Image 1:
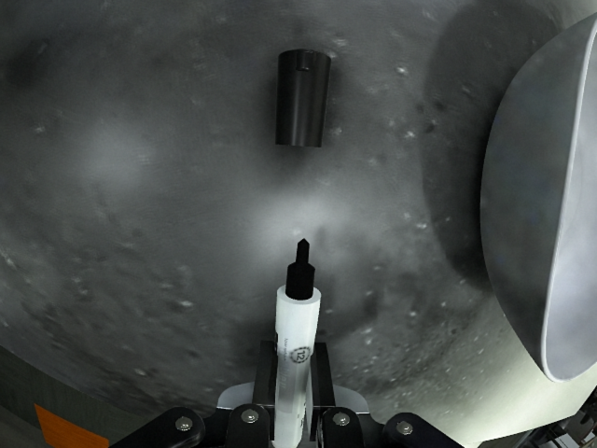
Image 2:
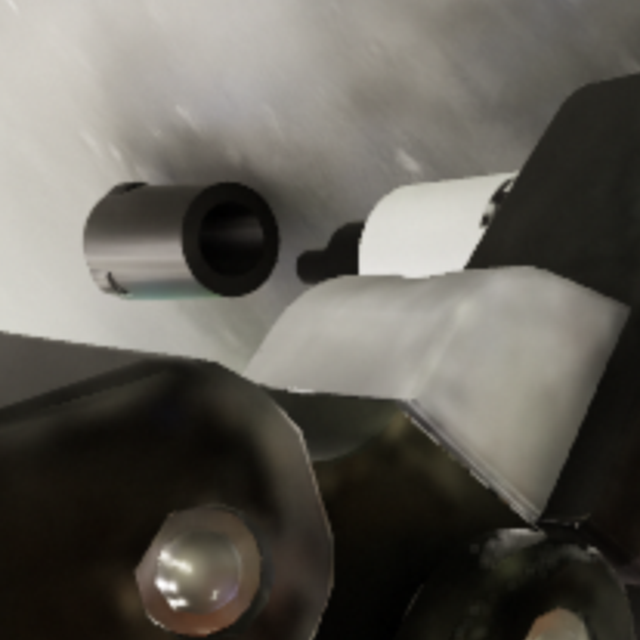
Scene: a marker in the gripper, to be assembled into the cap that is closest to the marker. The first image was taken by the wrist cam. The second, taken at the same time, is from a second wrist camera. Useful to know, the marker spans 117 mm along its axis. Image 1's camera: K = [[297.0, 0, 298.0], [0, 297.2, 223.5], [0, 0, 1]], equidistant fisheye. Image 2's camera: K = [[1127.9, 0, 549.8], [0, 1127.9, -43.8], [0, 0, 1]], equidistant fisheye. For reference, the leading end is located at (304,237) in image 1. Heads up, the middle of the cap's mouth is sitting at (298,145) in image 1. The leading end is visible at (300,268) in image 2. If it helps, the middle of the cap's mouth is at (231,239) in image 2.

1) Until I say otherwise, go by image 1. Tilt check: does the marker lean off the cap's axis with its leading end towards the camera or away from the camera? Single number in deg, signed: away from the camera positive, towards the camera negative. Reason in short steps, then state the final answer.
Leading end at (304,237)
50 mm back along its center line: (293,354)
If it were straight, that would be at (294,355)
The difference has a component of 0.7 px away from the camera
At about 1.55 px/mm, that's 0.7 / 1.55 = 0.5 mm
Its back end leans asin(0.5 / 50) = 1° that way, so its leading end points towards the camera
Final answer: -1
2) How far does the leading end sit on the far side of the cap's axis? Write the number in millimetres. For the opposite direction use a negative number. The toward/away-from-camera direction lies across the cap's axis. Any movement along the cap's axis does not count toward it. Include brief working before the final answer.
Image 1: leading end at (304,237), cap at (298,145)
Image 2: leading end at (300,268), cap at (231,239)
Let g be the gap along the axis, d the offset away from image 1's camera, and s the offset to the right in image 1
s ≈ 4.3 mm
In image 1 it looks 29.9 mm out along the axis: 1.0 g = 29.9
In image 2 it looks 3.6 mm across the axis (down is positive): -0.74 d - 0.67 s = 3.6
Solving: g = 29.9 mm, d = -8.8 mm
Final answer: -8.8
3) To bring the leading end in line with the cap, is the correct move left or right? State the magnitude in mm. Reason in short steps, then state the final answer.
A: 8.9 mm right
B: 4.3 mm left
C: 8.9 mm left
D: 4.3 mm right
Leading end at (304,237), cap at (298,145)
Gap along the axis ≈ 29.9 mm
Pushed straight in, it lands at (311,146)
Its miss has a component of 13.0 px right
Scale that way ≈ 3.05 px/mm
Offset = 13.0 / 3.05 = 4.3 mm
Final answer: B
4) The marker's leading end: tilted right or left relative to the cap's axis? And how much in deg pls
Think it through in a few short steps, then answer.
Leading end at (304,237)
50 mm back along its center line: (293,354)
If it were straight, that would be at (294,355)
The difference has a component of 0.7 px left
At about 2.48 px/mm, that's 0.7 / 2.48 = 0.3 mm
Its back end leans asin(0.3 / 50) = 0° that way
Final answer: 0°
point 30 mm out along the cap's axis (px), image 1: (292,229)
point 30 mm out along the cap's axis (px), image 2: (361,232)
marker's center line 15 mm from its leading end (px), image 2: (383,265)
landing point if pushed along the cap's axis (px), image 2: (176,269)
